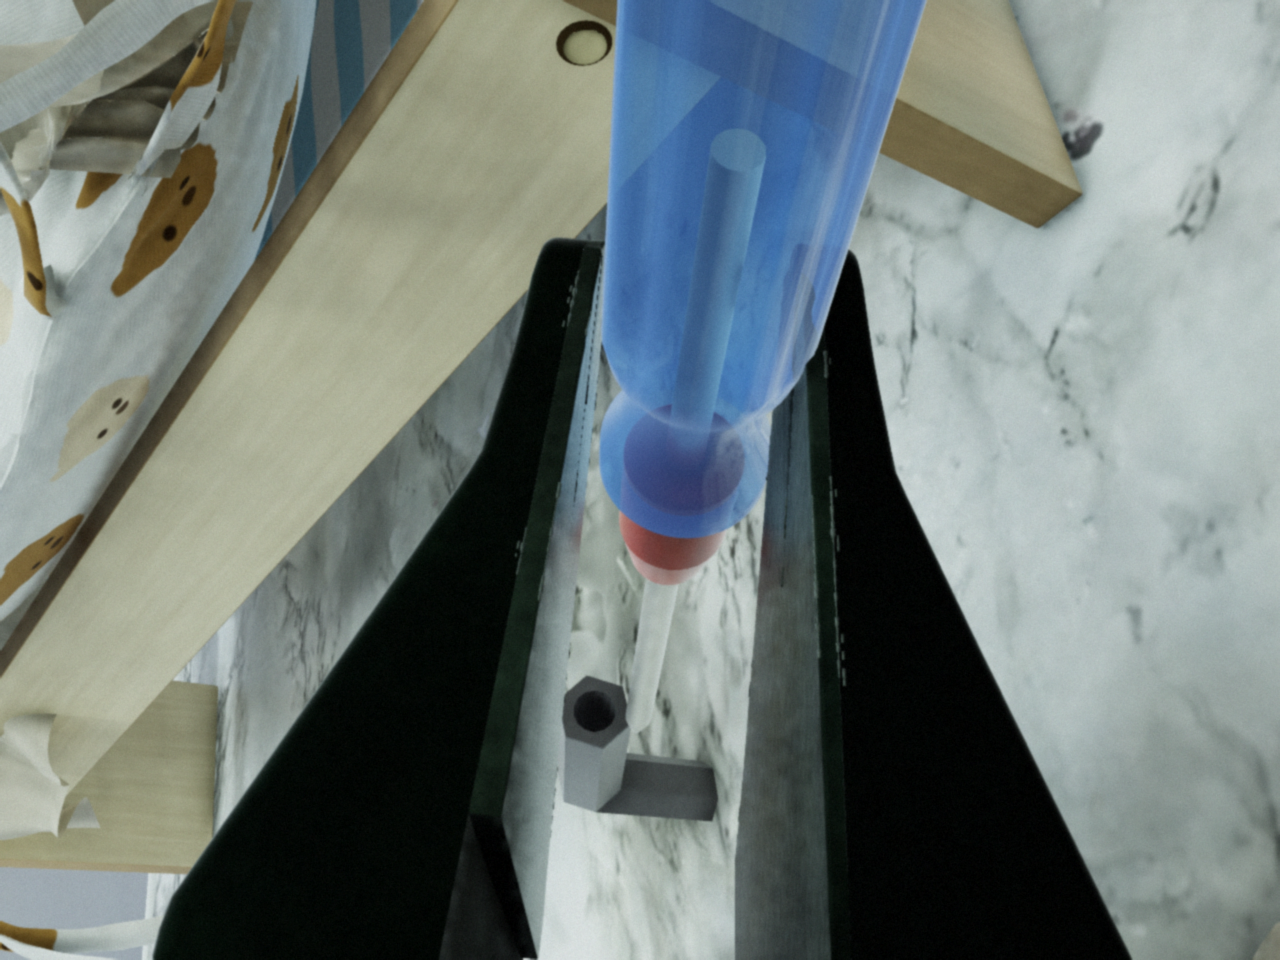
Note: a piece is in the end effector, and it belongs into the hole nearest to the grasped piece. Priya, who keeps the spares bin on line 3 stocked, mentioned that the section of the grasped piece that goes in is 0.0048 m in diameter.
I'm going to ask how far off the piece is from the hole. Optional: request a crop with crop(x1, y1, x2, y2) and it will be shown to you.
crop(520, 600, 750, 830)
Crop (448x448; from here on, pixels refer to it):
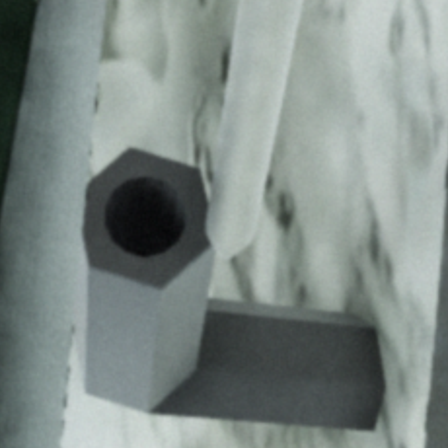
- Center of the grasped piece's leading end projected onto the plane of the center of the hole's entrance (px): [224, 259]
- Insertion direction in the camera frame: [-0.06, 0.46, 0.88]
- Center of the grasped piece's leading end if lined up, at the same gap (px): [145, 209]
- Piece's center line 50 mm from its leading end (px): [258, 70]
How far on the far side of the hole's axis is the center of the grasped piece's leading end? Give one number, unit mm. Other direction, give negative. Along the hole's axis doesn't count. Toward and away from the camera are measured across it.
-3.3
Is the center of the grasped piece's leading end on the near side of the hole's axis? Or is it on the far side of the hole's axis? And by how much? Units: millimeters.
Near side, 3.3 mm
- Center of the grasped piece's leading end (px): [226, 252]
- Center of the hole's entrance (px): [145, 216]
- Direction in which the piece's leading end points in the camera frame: [-0.05, 0.46, 0.89]
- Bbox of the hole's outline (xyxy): [104, 176, 185, 256]
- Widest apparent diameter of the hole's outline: 83 px
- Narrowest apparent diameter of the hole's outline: 79 px
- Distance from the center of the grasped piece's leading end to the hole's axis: 9.0 mm
